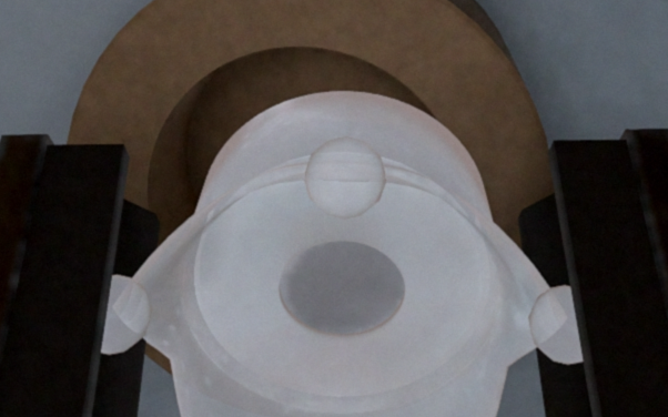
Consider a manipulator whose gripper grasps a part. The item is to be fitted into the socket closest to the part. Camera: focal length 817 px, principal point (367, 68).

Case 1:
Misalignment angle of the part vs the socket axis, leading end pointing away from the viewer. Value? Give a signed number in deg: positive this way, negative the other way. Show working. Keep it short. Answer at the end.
Leading end at (344, 219)
30 mm back along its center line: (339, 386)
If it were straight, that would be at (310, 334)
The difference has a component of 43.7 px away from the viewer
At about 8.92 px/mm, that's 43.7 / 8.92 = 4.9 mm
Its back end leans asin(4.9 / 30) = 9° that way, so its leading end points toward the viewer
Answer: -9
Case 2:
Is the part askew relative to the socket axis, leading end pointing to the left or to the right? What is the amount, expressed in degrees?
9° left
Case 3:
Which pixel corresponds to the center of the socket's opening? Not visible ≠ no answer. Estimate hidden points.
(302, 203)
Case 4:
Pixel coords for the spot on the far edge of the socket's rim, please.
(254, 337)
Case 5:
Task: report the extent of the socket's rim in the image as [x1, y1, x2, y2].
[147, 47, 462, 347]
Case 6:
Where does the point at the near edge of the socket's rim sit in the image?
(355, 56)
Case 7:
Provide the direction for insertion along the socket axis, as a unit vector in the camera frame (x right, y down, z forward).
[0.08, -0.20, 0.98]
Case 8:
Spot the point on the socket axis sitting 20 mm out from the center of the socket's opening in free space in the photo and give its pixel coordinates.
(275, 264)
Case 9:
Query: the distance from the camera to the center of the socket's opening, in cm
11.8 cm
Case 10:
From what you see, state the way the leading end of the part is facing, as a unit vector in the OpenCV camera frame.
[-0.01, -0.40, 0.92]
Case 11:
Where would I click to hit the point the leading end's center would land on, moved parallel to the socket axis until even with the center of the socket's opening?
(348, 205)
